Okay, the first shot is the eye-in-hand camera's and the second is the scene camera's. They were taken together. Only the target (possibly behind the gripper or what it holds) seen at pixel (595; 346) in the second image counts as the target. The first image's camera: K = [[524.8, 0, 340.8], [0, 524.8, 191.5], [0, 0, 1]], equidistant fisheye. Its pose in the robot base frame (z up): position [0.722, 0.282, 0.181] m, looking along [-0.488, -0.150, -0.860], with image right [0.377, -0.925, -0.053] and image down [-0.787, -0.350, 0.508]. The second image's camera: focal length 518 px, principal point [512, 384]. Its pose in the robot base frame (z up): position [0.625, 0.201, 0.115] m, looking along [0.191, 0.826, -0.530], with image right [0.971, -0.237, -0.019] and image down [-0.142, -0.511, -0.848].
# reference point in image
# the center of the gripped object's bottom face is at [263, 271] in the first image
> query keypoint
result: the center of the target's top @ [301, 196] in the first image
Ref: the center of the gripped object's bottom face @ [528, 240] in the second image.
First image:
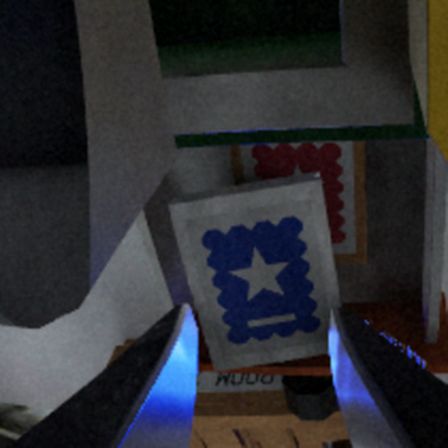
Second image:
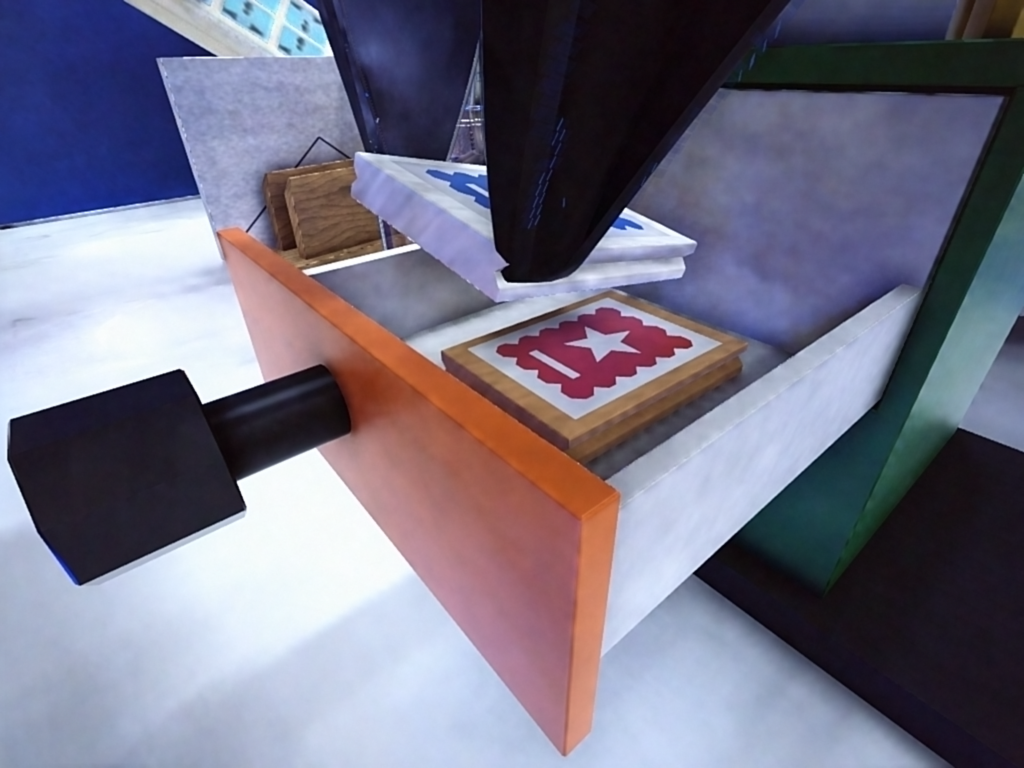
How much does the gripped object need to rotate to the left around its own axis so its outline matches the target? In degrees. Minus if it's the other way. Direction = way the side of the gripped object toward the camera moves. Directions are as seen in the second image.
5.9

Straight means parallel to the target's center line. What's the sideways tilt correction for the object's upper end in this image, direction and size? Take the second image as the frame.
Left, 16.8°
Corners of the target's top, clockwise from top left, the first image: [226, 116], [366, 115], [367, 265], [247, 263]
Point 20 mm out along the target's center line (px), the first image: [289, 246]
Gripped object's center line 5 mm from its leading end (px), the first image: [262, 282]
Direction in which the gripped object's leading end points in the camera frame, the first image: [-0.13, -0.30, 0.95]
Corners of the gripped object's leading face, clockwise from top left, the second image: [349, 196], [546, 205], [681, 278], [496, 303]
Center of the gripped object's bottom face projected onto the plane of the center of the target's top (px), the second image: [528, 347]
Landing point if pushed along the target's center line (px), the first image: [275, 226]
